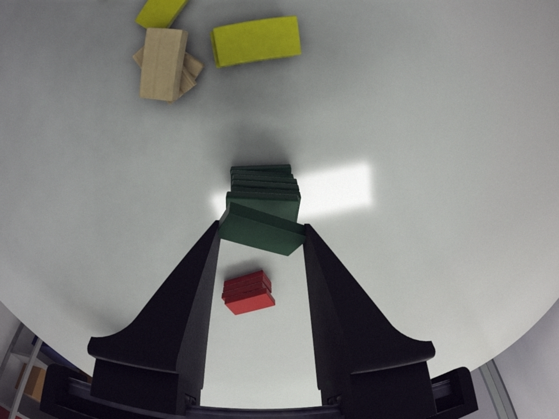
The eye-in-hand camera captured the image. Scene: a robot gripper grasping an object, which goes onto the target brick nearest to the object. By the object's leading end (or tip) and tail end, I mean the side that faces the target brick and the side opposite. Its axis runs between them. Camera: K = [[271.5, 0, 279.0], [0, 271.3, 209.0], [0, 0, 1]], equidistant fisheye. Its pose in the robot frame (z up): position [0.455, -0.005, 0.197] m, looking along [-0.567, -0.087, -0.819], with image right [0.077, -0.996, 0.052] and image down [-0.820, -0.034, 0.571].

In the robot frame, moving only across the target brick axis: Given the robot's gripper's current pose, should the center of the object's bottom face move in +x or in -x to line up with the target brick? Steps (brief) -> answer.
Move right ≈ -0.4 mm, along [0.04, -1.00, 0.00]
Move away from the camera ≈ 9.2 mm, along [-1.00, -0.04, 0.00]
x: -0.4 × 0.04 + 9.2 × -1.0 = -9.2 mm
So: -x
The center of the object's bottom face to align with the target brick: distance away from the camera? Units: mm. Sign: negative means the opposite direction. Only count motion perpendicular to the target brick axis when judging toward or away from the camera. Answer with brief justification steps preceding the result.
Leading end at (262, 226), target brick at (261, 214)
Gap along the axis ≈ 23.0 mm
Pushed straight on, it lands at (262, 200)
Its miss has a component of 13.2 px toward the camera
Scale that way ≈ 1.43 px/mm
Offset = 13.2 / 1.43 = 9.2 mm
So: 9.2
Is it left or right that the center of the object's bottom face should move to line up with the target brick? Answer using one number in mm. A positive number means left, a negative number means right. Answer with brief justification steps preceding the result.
Leading end at (262, 226), target brick at (261, 214)
Gap along the axis ≈ 23.0 mm
Pushed straight on, it lands at (262, 200)
Its miss has a component of 0.8 px right
Scale that way ≈ 1.73 px/mm
Offset = 0.8 / 1.73 = 0.5 mm
So: 0.5
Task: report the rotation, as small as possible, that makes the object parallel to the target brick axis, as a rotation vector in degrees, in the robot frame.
[0, 16, 0]
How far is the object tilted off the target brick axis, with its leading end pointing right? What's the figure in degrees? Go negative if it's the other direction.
1
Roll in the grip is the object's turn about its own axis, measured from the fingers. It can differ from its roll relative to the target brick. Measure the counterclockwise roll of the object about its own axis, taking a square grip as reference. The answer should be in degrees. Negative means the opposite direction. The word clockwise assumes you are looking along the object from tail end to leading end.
-24
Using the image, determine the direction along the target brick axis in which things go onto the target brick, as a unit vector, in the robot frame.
[0.00, 0.00, -1.00]
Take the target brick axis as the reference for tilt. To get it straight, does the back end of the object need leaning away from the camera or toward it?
Toward the camera
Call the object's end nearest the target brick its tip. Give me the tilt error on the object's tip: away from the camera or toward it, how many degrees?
Toward the camera, 16°
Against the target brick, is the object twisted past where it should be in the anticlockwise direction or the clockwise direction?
clockwise
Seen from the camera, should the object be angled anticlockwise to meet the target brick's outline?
Yes
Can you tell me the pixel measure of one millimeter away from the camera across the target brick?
1.4
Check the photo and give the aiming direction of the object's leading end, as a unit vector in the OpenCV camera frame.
[-0.03, -0.78, 0.63]
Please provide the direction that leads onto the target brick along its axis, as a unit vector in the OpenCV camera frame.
[-0.05, -0.57, 0.82]
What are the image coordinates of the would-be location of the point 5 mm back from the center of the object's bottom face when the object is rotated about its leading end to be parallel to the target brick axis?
(262, 232)
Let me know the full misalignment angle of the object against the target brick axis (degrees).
16 degrees
